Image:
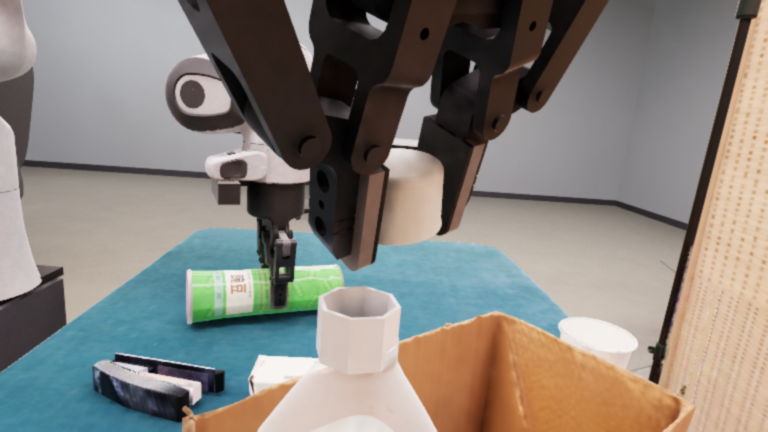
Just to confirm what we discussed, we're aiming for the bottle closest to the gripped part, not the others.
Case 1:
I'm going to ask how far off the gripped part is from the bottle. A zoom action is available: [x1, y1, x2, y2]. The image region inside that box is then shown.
[230, 50, 510, 330]
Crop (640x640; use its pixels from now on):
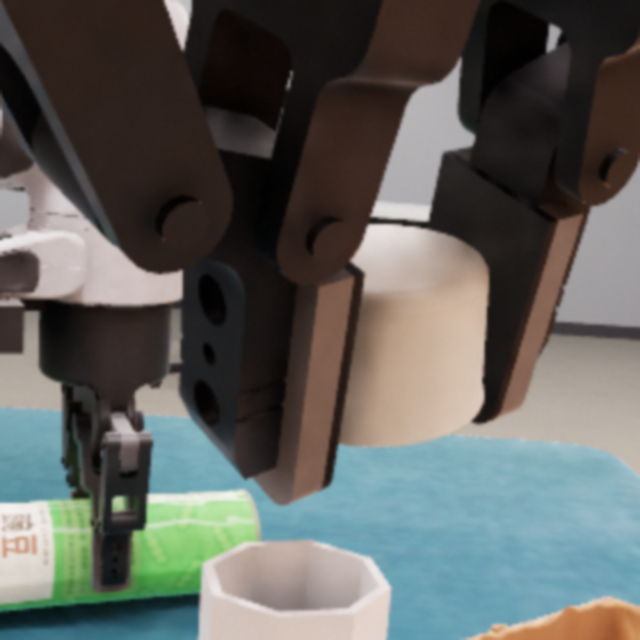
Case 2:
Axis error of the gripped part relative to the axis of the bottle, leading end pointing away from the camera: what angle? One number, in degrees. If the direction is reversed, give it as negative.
14
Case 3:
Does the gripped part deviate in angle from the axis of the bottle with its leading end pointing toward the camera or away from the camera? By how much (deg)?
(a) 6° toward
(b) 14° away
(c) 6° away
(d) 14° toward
b
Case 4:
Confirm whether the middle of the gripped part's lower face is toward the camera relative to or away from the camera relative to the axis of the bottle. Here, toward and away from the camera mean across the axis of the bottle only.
away
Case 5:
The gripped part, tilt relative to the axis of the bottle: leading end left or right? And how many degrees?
right, 4°
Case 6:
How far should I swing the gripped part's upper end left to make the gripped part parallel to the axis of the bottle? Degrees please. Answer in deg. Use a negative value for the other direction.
-4
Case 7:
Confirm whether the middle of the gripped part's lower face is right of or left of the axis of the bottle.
right
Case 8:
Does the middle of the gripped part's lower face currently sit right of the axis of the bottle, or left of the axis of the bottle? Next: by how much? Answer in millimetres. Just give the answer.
right, 9.0 mm
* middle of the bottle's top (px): (295, 574)
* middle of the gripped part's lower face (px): (373, 392)
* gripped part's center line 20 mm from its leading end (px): (375, 265)
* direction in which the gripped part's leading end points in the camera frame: [0.00, 0.89, 0.45]
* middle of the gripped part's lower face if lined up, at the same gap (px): (308, 413)
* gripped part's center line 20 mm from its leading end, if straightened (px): (386, 257)
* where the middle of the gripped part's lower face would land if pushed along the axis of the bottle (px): (360, 538)
